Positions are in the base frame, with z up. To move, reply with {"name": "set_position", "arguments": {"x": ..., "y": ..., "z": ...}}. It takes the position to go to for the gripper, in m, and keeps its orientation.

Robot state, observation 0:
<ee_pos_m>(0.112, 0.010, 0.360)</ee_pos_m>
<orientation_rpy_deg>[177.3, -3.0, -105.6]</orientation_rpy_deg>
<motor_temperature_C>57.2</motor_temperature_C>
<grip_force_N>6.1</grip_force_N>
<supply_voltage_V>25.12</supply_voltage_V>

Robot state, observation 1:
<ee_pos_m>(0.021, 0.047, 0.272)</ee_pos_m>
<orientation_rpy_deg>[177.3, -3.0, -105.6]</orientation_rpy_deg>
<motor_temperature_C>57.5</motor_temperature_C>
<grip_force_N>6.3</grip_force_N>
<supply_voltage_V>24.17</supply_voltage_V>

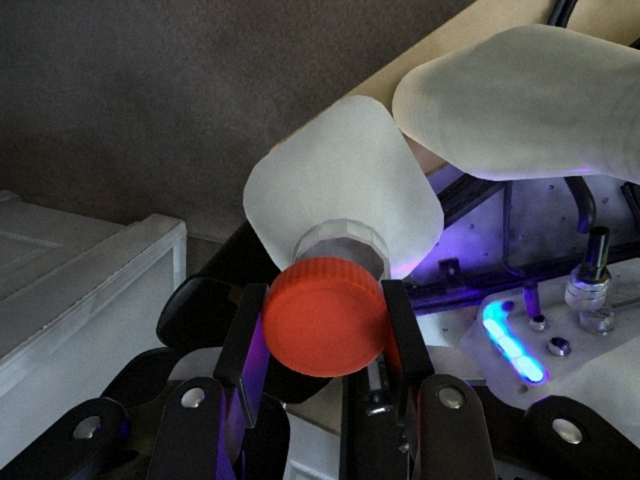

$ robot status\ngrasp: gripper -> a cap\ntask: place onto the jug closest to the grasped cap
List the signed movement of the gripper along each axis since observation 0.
(-0.091, 0.037, -0.088)
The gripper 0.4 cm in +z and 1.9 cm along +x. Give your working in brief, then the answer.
Now at (0.021, 0.047, 0.272)
Move by (0.019, 0.000, 0.004)
x: 0.021 + 0.019 = 0.040
y: 0.047 + 0.000 = 0.047
z: 0.272 + 0.004 = 0.276
Answer: {"name": "set_position", "arguments": {"x": 0.040, "y": 0.047, "z": 0.276}}
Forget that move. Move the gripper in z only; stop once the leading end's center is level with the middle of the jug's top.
{"name": "set_position", "arguments": {"x": 0.021, "y": 0.047, "z": 0.269}}
